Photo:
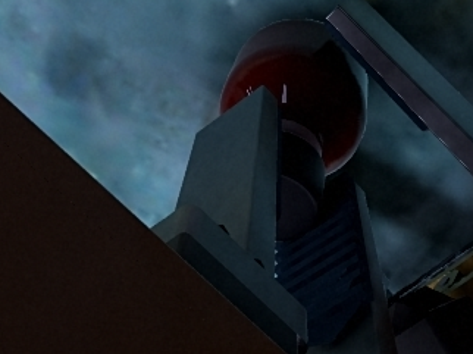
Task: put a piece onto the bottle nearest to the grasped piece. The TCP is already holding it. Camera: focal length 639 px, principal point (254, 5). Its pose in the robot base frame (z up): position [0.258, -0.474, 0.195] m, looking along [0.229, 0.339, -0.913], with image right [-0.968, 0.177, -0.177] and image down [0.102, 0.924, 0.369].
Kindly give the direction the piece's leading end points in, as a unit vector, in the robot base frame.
[-0.01, -0.11, -0.99]
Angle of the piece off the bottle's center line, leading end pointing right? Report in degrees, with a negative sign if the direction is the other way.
-2
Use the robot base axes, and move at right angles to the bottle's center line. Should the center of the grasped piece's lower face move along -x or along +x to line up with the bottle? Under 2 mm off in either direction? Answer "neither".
neither
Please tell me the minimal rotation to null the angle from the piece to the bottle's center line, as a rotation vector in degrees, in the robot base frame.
[6, 0, 0]
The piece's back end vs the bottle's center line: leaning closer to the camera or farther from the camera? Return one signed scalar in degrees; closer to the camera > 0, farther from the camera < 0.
-6
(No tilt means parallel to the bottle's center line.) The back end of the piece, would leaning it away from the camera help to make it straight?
No
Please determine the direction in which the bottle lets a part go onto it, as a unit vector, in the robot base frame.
[0.00, 0.00, -1.00]
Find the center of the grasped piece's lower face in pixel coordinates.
(276, 168)
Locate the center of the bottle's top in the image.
(280, 164)
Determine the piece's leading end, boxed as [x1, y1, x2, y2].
[228, 129, 325, 204]
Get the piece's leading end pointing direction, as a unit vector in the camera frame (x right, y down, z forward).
[0.16, -0.46, 0.87]
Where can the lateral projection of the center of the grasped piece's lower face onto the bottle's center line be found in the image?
(277, 174)
